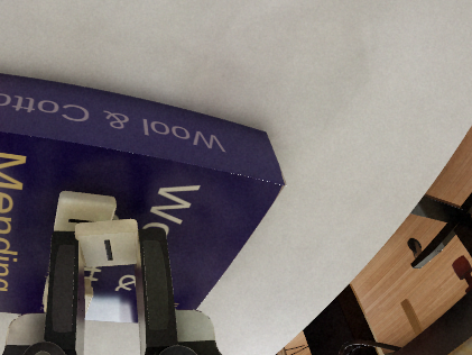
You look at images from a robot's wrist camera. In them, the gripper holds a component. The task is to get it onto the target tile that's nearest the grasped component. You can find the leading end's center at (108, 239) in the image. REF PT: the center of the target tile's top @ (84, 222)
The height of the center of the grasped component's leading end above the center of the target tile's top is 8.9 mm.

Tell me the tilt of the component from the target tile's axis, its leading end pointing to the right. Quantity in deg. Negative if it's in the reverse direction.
+3
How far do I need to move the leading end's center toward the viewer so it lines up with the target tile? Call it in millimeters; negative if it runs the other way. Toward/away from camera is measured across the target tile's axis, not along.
-0.5
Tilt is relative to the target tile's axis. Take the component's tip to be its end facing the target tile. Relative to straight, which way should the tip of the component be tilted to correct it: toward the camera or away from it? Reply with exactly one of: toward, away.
away
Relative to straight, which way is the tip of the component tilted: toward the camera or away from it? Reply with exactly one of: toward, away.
toward
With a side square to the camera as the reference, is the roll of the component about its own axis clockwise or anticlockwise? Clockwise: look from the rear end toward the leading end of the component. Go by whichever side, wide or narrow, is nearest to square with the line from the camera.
anticlockwise
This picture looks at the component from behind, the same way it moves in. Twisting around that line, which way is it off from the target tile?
Counterclockwise.
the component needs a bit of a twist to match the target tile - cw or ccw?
cw
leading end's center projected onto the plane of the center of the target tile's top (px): (107, 220)
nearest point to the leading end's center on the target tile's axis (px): (84, 242)
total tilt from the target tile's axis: 5 degrees
